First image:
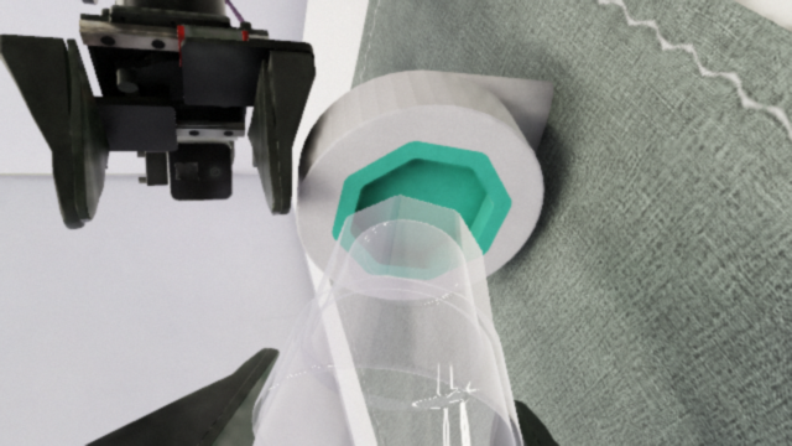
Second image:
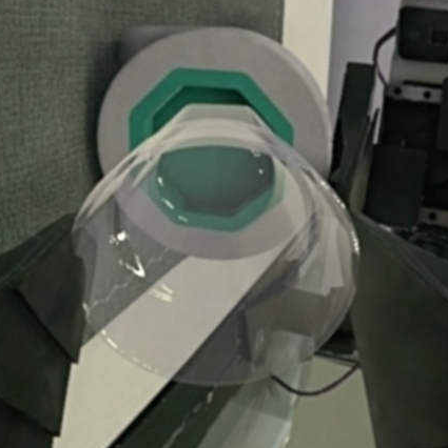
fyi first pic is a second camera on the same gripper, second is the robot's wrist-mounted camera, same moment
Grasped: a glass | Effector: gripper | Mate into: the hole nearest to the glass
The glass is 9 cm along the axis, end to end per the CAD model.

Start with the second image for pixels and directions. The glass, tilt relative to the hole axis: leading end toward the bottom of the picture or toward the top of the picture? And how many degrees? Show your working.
Leading end at (216, 172)
50 mm back along its center line: (214, 220)
If it were straight, that would be at (183, 218)
The difference has a component of 0.8 px toward the bottom of the picture
At about 2.56 px/mm, that's 0.8 / 2.56 = 0.3 mm
Its rear end leans asin(0.3 / 50) = 0° that way
=> 0°
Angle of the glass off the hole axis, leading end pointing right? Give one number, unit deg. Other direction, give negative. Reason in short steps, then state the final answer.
Leading end at (216, 172)
50 mm back along its center line: (214, 220)
If it were straight, that would be at (183, 218)
The difference has a component of 30.7 px right
At about 2.75 px/mm, that's 30.7 / 2.75 = 11.2 mm
Its rear end leans asin(11.2 / 50) = 13° that way, so its leading end points left
=> -13
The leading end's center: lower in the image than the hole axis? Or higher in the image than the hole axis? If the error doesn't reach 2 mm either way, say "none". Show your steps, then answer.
Leading end at (216, 172), hole at (207, 153)
Gap along the axis ≈ 27.0 mm
Pushed straight in, it lands at (228, 154)
Its miss has a component of 0.1 px toward the bottom of the picture
Scale that way ≈ 1.9 px/mm
Offset = 0.1 / 1.9 = 0.1 mm
=> none
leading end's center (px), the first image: (407, 255)
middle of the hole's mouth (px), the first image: (422, 219)
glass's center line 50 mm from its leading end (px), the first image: (397, 344)
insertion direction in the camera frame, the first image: [-0.12, -0.65, 0.75]
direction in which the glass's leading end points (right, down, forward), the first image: [0.10, -0.61, 0.79]
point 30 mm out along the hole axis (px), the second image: (190, 172)
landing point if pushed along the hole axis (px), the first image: (400, 217)
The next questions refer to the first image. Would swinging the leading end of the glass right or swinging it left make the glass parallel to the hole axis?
left
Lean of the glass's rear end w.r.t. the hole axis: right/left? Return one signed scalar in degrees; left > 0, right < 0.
12
